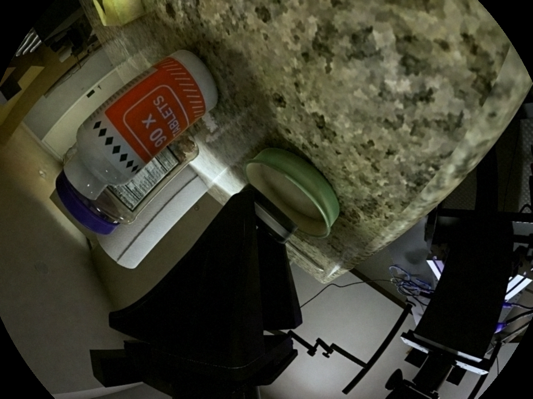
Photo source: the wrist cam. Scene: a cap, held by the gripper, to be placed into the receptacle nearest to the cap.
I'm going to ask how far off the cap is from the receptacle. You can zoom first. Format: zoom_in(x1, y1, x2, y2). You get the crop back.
zoom_in(190, 110, 370, 290)
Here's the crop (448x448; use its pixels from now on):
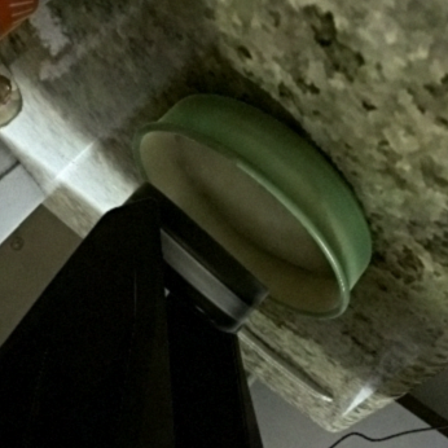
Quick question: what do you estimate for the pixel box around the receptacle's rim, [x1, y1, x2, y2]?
[137, 132, 339, 315]
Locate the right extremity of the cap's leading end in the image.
[269, 290]
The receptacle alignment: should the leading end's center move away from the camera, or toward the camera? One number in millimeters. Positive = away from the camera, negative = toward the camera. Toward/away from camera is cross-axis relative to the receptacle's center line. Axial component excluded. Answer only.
+12.8
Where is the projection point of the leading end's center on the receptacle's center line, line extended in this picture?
[210, 255]
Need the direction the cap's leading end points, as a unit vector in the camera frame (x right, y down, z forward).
[0.67, -0.74, 0.01]
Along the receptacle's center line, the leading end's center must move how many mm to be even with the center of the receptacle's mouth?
8.9 mm
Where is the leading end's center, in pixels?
[208, 235]
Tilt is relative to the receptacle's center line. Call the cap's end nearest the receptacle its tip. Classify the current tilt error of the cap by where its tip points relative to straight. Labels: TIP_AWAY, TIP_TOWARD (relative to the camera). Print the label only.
TIP_TOWARD
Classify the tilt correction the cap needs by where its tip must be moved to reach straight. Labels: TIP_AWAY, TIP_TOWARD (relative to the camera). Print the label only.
TIP_AWAY
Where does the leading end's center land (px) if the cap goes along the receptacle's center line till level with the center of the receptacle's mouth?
[231, 209]
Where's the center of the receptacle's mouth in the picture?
[231, 231]
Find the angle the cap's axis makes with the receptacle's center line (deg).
16°
